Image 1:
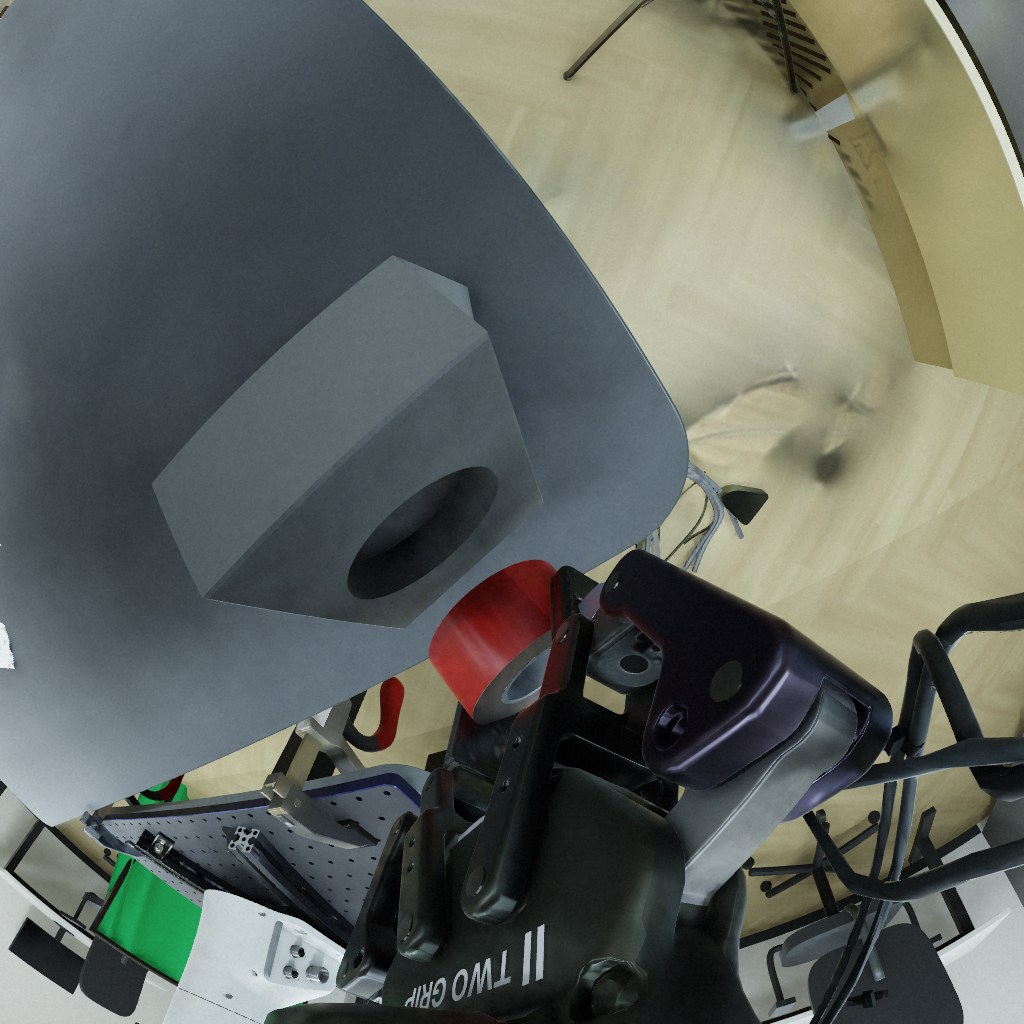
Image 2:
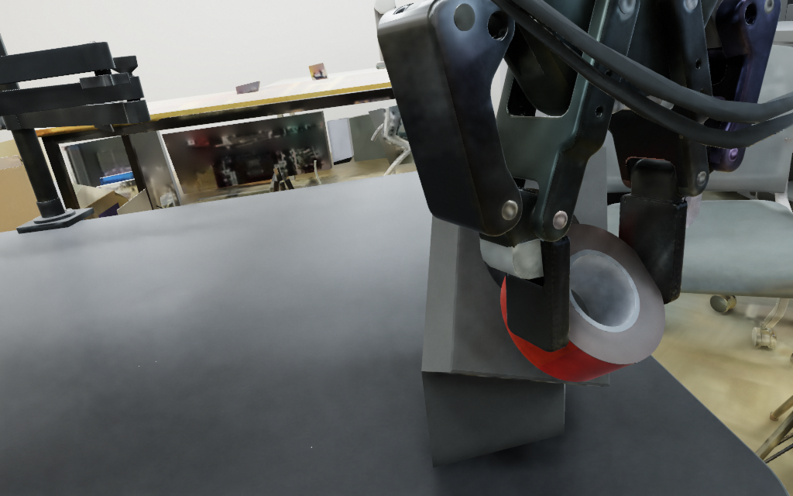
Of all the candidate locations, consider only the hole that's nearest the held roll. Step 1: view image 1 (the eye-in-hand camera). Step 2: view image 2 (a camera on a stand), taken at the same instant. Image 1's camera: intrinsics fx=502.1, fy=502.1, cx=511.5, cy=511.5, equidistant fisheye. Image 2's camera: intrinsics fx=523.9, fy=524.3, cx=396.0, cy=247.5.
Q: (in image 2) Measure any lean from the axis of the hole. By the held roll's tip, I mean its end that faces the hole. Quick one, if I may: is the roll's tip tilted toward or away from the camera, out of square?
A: Toward
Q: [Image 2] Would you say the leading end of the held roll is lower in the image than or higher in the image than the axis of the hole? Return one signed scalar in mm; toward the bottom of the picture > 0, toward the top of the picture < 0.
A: +29.2
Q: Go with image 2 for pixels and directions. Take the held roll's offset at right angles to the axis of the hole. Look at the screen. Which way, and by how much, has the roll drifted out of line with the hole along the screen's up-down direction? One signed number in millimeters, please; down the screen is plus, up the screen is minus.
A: +29.2 mm
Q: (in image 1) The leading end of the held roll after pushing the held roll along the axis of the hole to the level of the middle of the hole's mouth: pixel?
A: [448, 564]
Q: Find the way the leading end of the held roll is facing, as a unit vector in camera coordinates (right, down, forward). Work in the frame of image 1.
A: [-0.60, -0.59, 0.53]
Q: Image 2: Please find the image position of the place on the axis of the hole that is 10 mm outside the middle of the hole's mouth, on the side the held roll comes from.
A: [548, 240]
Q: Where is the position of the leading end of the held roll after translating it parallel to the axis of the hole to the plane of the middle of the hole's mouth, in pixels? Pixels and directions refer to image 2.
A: [526, 319]
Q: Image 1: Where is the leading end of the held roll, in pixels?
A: [494, 618]
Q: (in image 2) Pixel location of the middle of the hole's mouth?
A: [535, 245]
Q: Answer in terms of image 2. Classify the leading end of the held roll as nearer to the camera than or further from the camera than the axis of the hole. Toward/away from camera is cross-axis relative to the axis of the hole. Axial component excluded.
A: Nearer
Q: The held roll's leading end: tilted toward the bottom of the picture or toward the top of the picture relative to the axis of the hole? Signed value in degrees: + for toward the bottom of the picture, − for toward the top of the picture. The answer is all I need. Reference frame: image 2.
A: +14
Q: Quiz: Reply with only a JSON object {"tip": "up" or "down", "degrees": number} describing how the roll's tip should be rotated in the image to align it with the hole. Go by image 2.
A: {"tip": "up", "degrees": 14}
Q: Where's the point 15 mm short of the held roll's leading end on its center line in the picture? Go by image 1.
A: [522, 650]
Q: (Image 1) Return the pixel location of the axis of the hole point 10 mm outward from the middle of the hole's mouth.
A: [448, 563]
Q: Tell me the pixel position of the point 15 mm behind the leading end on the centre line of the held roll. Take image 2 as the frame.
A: [585, 299]
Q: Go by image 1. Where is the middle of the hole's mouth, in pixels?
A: [426, 537]
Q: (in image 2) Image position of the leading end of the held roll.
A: [560, 314]
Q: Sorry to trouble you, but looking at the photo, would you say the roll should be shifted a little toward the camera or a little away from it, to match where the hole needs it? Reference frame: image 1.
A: toward
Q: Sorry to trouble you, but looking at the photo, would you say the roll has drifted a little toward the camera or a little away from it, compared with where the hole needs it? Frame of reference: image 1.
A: away
